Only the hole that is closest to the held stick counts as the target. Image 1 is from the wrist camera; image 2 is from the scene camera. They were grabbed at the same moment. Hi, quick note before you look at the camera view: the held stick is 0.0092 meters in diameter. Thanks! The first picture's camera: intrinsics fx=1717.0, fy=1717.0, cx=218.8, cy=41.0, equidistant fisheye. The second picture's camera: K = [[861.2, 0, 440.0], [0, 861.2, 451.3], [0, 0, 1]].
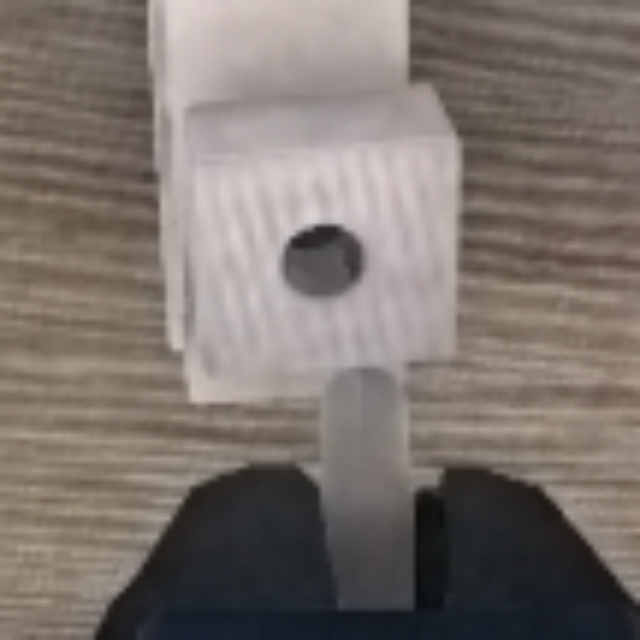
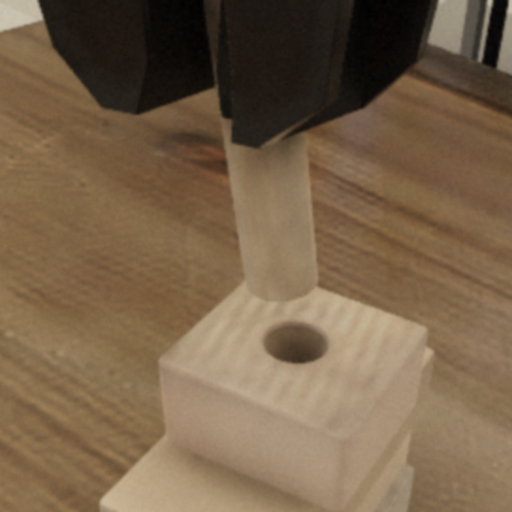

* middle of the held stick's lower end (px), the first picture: (363, 399)
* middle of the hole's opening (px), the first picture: (323, 264)
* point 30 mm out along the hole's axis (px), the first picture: (360, 405)
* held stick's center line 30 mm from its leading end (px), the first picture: (369, 572)
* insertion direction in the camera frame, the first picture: [-0.07, -0.35, 0.93]
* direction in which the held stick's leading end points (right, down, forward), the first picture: [0.06, -0.36, 0.93]
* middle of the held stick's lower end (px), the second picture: (282, 283)
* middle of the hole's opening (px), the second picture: (296, 340)
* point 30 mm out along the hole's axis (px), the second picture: (301, 151)
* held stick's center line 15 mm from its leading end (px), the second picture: (269, 172)
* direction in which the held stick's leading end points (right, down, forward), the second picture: [-0.02, 0.73, 0.68]
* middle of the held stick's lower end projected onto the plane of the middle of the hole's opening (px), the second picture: (280, 377)
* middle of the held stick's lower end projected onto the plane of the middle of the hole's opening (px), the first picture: (344, 326)
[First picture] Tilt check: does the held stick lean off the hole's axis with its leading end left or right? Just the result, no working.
right
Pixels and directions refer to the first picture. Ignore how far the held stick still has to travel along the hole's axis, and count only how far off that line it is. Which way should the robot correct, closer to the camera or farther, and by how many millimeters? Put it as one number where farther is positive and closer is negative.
-8.8 mm
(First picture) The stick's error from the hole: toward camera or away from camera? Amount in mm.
Away from camera, 8.8 mm.
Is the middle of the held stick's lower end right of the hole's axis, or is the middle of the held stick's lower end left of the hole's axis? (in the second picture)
left
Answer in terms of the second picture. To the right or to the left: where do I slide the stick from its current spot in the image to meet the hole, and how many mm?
To the right, 2.0 mm
